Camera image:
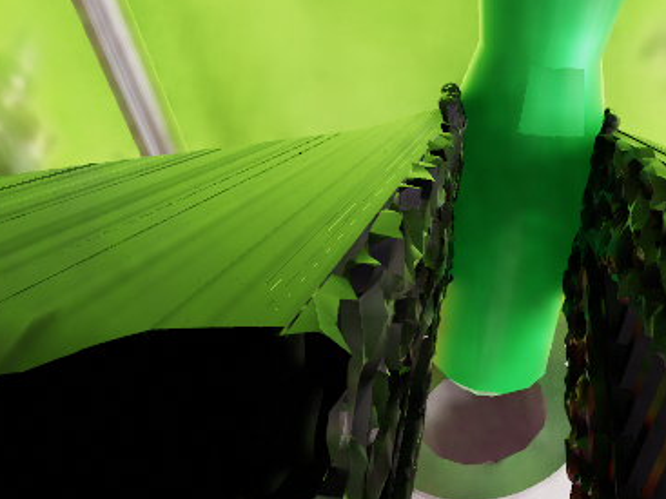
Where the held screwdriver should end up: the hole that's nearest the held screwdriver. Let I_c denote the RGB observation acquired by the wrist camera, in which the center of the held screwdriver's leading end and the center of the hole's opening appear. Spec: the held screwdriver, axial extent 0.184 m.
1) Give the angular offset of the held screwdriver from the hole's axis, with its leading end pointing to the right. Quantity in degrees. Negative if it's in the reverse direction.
-15

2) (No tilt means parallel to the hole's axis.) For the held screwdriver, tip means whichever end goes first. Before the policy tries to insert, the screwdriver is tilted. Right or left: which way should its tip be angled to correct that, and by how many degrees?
Right, 15 degrees

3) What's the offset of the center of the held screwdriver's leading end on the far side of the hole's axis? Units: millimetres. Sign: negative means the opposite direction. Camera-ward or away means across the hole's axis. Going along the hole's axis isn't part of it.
6

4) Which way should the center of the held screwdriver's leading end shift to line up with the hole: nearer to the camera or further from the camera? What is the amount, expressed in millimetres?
Nearer, 6 mm

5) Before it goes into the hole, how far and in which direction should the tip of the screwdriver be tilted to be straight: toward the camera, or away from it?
4° toward the camera

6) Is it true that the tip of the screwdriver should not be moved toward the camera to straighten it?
No

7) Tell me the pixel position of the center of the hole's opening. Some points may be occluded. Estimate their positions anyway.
(482, 411)

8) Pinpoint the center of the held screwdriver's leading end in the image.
(485, 370)

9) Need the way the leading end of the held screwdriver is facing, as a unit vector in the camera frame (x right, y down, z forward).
[-0.11, 0.83, 0.54]

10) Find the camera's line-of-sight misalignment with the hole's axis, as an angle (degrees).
45°

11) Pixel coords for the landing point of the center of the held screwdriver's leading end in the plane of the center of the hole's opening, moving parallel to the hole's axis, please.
(487, 381)

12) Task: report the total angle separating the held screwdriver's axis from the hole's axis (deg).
16°
